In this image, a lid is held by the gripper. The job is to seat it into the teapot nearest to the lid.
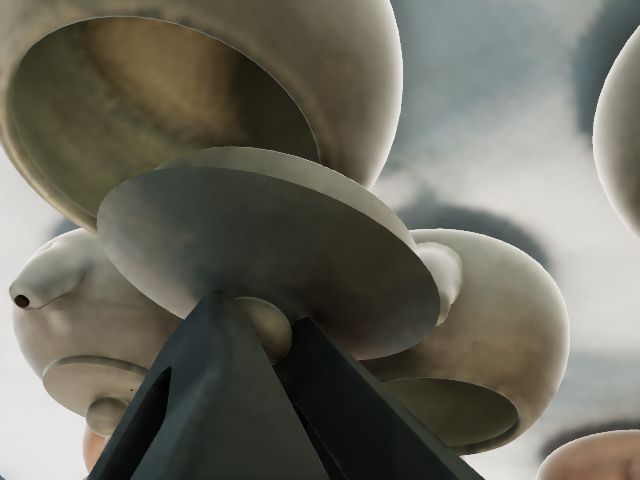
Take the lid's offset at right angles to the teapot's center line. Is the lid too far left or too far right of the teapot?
right
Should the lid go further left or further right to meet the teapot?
left
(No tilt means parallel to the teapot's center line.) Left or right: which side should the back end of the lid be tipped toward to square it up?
Right
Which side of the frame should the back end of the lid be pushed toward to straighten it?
Right
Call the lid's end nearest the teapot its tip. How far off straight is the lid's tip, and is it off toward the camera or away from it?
9°, toward the camera
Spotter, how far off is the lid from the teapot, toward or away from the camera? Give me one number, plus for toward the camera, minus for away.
-3.8 mm
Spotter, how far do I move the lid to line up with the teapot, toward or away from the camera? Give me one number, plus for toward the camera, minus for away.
+3.8 mm
